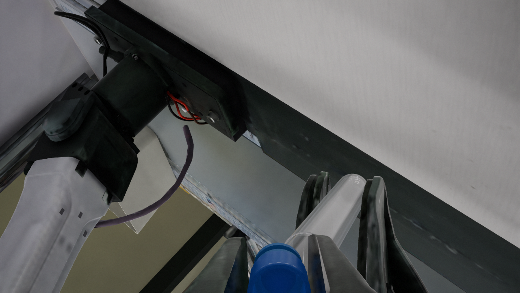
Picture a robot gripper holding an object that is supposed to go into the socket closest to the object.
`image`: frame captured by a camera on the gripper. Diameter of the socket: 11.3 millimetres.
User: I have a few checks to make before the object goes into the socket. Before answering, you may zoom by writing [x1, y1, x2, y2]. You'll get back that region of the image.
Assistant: [210, 153, 350, 293]
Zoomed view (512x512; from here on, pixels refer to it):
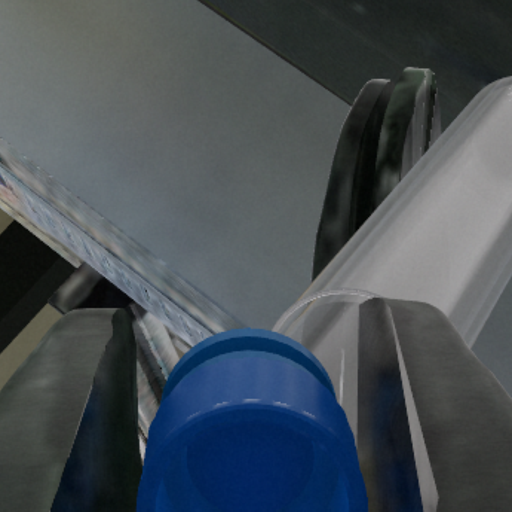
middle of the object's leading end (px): x=248, y=404
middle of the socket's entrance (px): x=350, y=376
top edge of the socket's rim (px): x=351, y=293
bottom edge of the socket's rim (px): x=349, y=458
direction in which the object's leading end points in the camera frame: [0.02, -0.18, 0.98]
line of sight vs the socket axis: 23°
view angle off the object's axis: 21°

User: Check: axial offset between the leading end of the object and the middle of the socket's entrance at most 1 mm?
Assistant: no
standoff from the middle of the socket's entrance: 10.5 mm
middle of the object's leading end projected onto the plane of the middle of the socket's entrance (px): x=291, y=350

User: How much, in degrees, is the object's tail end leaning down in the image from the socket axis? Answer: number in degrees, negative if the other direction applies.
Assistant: 1

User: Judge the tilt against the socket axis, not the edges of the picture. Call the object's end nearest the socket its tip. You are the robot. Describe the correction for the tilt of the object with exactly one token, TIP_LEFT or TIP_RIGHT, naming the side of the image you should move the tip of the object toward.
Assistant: TIP_RIGHT

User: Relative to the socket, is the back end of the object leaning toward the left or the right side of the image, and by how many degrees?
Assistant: Toward the right side, 16 degrees

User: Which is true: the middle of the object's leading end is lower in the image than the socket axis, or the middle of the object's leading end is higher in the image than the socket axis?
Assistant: higher

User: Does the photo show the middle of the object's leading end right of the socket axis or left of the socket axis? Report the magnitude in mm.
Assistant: 4.0 mm left

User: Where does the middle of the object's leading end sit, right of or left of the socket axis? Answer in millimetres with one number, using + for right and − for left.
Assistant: -4.0
